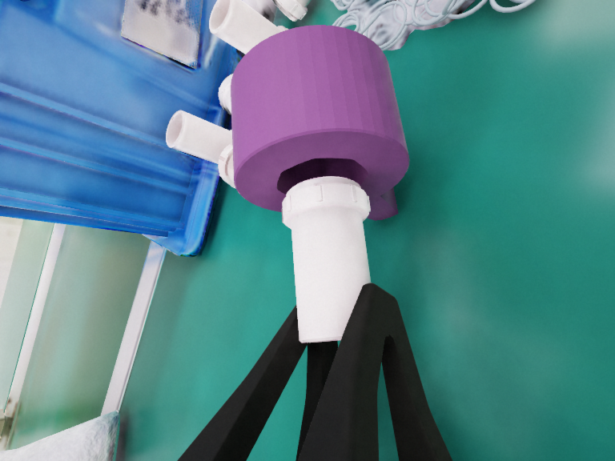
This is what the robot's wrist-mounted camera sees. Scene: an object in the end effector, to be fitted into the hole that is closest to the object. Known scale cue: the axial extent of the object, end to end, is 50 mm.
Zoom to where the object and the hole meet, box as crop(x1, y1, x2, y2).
crop(180, 100, 500, 420)
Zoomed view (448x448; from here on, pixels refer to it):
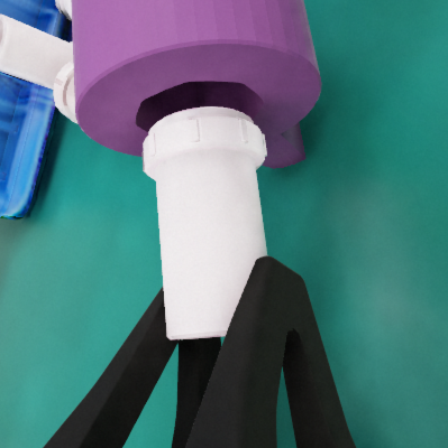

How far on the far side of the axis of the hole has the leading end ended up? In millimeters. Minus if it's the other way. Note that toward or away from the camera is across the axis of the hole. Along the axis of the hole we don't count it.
5.1

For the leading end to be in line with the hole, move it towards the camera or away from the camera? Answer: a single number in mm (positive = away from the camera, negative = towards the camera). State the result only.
-5.1

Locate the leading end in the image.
(200, 129)

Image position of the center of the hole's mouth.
(198, 113)

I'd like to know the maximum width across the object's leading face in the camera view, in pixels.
105 px

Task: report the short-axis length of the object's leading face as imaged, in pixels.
43 px

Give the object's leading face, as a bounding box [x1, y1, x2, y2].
[148, 105, 253, 149]

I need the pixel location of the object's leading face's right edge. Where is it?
(253, 123)

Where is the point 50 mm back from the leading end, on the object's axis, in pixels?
(222, 333)

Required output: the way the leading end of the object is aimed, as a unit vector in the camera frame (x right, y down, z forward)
[-0.08, -0.95, 0.31]

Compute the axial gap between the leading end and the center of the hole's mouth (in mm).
1.9 mm

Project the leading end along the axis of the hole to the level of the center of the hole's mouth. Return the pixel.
(199, 122)

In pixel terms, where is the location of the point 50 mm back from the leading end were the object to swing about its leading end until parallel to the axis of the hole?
(226, 333)
